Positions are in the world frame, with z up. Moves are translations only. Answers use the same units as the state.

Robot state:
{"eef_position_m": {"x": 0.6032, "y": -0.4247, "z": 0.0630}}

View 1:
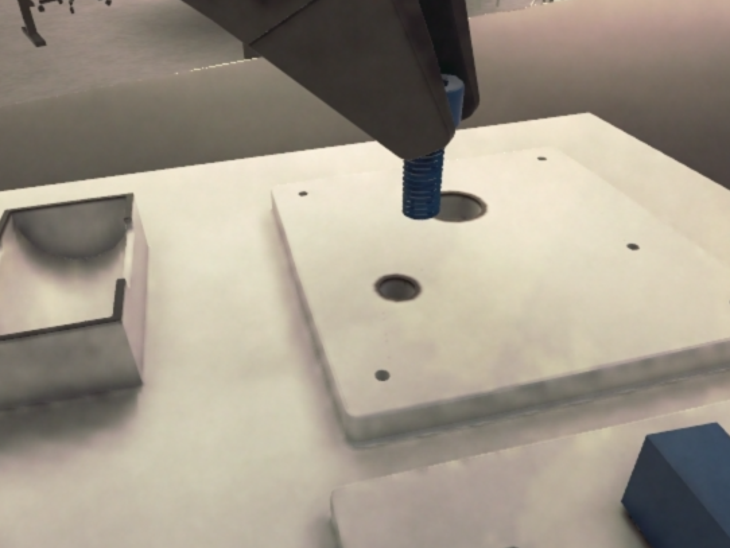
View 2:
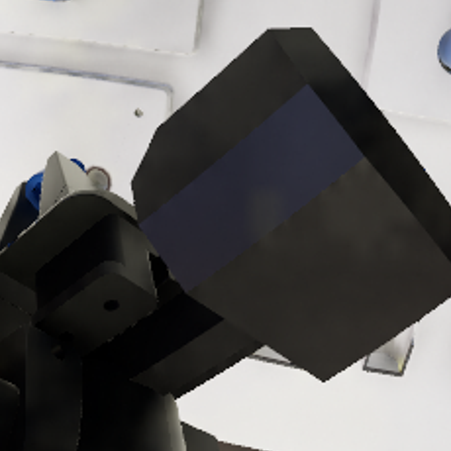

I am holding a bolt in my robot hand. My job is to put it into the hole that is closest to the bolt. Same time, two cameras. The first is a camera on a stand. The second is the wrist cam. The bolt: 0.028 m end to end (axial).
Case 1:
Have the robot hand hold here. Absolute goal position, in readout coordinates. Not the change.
{"x": 0.6032, "y": -0.4247, "z": 0.0630}
